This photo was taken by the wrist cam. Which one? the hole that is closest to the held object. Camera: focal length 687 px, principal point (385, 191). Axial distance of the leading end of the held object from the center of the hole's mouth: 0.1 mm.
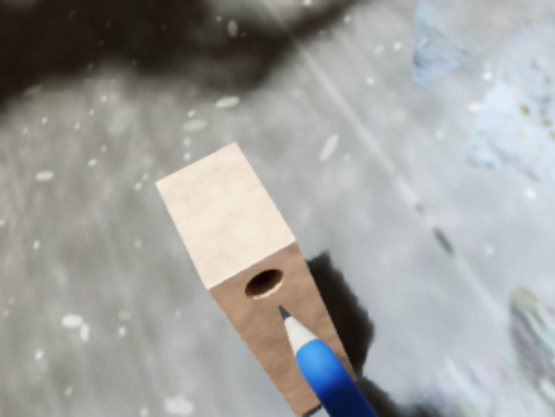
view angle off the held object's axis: 60°

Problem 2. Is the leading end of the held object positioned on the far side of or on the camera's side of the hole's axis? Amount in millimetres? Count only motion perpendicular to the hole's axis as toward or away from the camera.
far side, 10 mm
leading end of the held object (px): (279, 306)

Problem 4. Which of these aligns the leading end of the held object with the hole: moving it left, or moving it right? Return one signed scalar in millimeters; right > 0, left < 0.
0

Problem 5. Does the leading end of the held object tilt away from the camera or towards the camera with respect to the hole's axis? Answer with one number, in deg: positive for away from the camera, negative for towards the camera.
-2

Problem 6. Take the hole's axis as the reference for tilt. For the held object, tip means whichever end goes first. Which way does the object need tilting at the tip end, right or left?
Right

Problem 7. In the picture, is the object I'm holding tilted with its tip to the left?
Yes
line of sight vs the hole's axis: 56°
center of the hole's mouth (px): (264, 284)
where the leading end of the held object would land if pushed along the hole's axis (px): (279, 305)
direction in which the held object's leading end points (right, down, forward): [-0.57, -0.63, 0.53]
